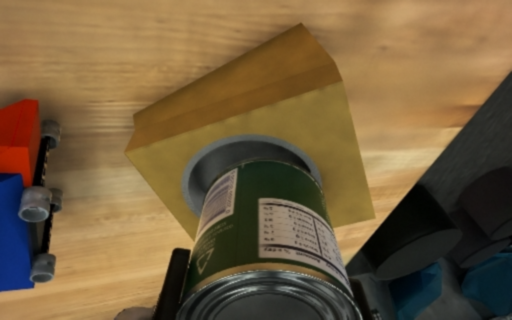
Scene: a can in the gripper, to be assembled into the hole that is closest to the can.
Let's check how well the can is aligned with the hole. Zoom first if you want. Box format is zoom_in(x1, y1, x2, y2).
zoom_in(100, 0, 390, 290)
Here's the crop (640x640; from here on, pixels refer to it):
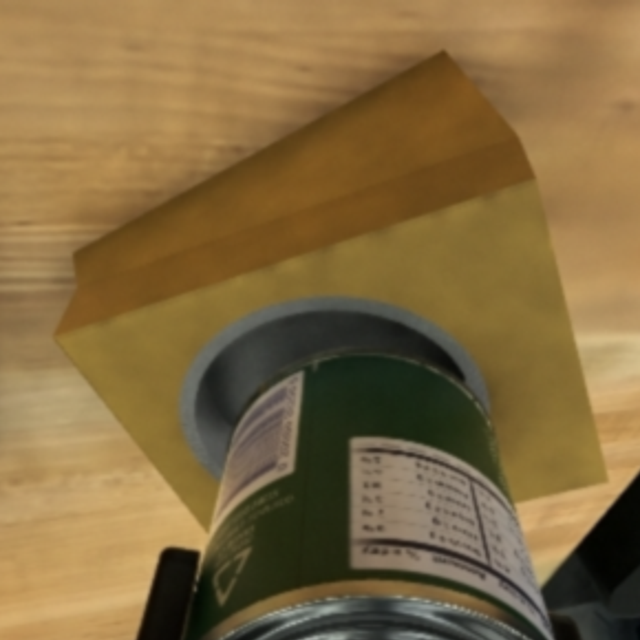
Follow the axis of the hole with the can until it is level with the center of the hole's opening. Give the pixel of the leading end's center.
(361, 441)
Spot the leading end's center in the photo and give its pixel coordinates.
(362, 464)
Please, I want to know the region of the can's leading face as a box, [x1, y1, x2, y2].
[228, 345, 497, 566]
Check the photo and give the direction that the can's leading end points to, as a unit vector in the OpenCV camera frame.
[0.00, -0.47, 0.88]
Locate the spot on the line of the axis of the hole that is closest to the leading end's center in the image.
(333, 446)
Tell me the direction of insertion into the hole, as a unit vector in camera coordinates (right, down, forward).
[0.00, -0.63, 0.78]
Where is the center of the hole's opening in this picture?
(334, 422)
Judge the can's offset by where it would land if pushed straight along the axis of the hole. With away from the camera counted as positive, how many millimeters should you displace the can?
-6 mm
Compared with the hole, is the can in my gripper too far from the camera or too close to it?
It's too far from the camera.
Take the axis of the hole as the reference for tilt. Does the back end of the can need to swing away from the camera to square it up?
Yes
